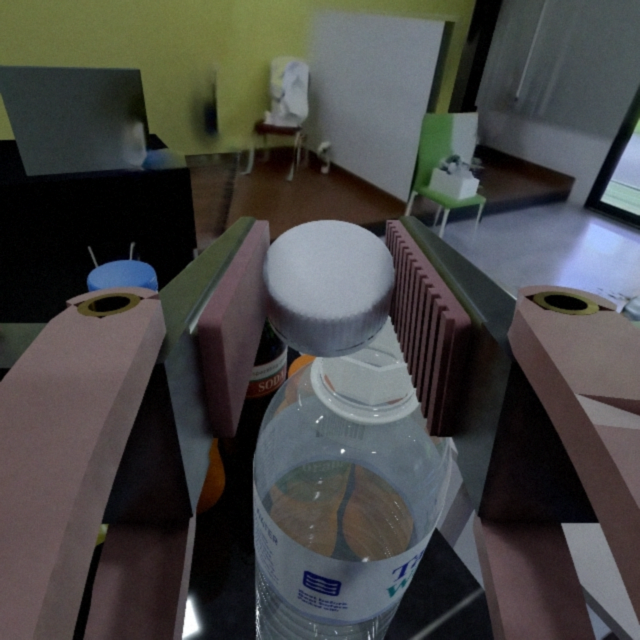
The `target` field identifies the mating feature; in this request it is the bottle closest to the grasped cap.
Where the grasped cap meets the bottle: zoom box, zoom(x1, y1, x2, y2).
zoom(150, 130, 490, 470)
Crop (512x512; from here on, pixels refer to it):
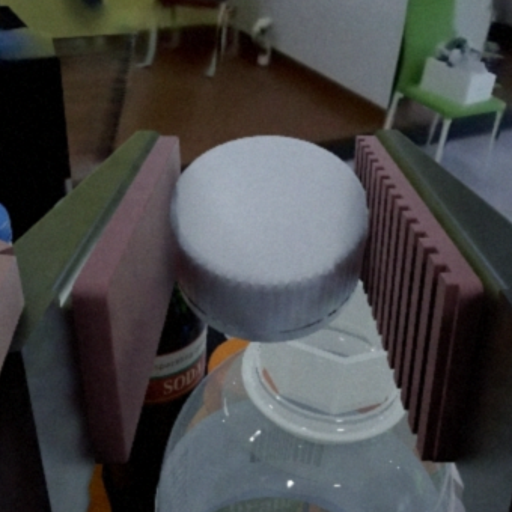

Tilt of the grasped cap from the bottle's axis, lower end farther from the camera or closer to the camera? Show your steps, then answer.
If it were straight, the grasped cap would be seen about 56° from end-on
It's seen about 37° from end-on
Its tail end leans 56 - 37 = 19° closer to the camera, so its lower end points farther from the camera
Answer: Farther

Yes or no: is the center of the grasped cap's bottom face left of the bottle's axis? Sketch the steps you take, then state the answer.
Lower end at [267, 263], bottle at [338, 313]
Gap along the axis ≈ 8.1 mm
Pushed straight on, it lands at [263, 301]
Its miss has a component of 76.0 px left
Scale that way ≈ 5.83 px/mm
Offset = 76.0 / 5.83 = 13.0 mm
Answer: Yes

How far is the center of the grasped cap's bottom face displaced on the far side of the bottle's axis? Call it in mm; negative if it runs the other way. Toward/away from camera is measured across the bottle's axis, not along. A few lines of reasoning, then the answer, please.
Lower end at [267, 263], bottle at [338, 313]
Gap along the axis ≈ 8.1 mm
Pushed straight on, it lands at [263, 301]
Its miss has a component of 0.1 px farther from the camera
Scale that way ≈ 3.53 px/mm
Offset = 0.1 / 3.53 = 0.0 mm
Answer: 0.0
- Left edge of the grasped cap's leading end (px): [178, 251]
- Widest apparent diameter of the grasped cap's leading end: 184 px
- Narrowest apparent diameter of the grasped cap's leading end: 147 px
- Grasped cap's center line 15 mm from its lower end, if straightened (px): [276, 181]
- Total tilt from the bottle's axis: 20°
